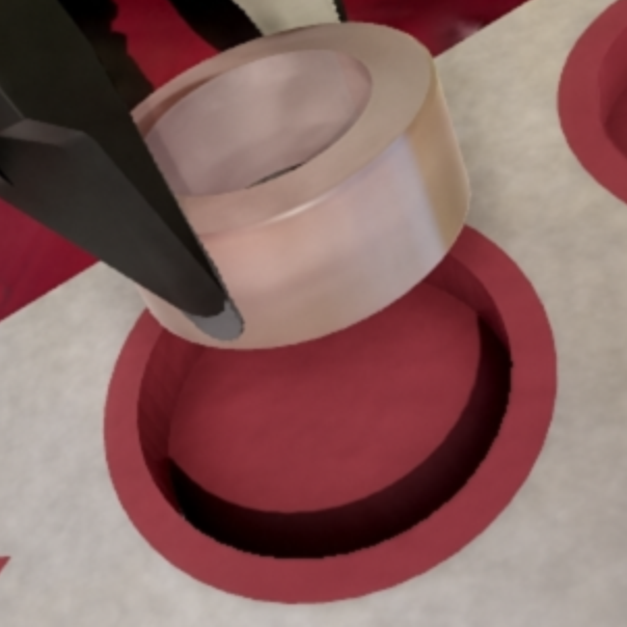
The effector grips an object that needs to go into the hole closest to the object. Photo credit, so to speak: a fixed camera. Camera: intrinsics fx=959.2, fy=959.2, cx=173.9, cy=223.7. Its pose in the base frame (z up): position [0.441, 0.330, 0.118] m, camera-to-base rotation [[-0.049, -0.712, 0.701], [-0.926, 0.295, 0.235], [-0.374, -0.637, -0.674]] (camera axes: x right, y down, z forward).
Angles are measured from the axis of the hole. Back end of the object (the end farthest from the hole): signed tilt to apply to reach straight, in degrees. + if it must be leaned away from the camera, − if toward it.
-11°

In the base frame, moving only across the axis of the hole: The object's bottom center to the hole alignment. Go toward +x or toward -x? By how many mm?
18.1 mm -x

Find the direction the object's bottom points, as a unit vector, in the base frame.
[-0.19, -0.01, -0.98]

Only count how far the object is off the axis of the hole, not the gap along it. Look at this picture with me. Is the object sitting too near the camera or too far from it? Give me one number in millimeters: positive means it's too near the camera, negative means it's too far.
-17.3 mm

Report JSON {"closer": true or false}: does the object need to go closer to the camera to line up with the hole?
{"closer": true}

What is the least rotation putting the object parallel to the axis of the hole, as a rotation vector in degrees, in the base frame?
[1, -11, 0]

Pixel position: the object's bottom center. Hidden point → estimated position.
(298, 227)

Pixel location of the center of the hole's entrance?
(311, 372)

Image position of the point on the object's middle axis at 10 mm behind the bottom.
(270, 163)

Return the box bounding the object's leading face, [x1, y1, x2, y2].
[143, 126, 469, 352]

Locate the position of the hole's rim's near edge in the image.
(387, 540)

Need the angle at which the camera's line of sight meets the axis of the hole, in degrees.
36

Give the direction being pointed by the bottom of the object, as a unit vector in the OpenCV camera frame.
[0.39, 0.76, 0.52]

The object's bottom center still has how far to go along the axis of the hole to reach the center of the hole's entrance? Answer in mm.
4.7 mm
